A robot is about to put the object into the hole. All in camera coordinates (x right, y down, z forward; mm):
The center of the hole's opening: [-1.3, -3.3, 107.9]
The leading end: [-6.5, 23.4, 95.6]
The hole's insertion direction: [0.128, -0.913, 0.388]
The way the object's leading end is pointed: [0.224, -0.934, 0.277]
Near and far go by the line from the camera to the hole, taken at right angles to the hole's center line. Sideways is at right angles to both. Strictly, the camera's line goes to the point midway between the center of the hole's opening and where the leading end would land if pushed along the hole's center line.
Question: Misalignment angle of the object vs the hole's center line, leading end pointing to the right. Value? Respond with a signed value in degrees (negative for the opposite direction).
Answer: 5.1
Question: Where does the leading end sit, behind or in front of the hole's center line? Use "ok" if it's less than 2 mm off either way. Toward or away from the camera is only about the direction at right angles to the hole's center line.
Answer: ok
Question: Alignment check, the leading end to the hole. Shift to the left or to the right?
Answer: right
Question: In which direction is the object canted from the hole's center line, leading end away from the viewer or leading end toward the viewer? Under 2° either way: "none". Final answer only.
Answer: toward
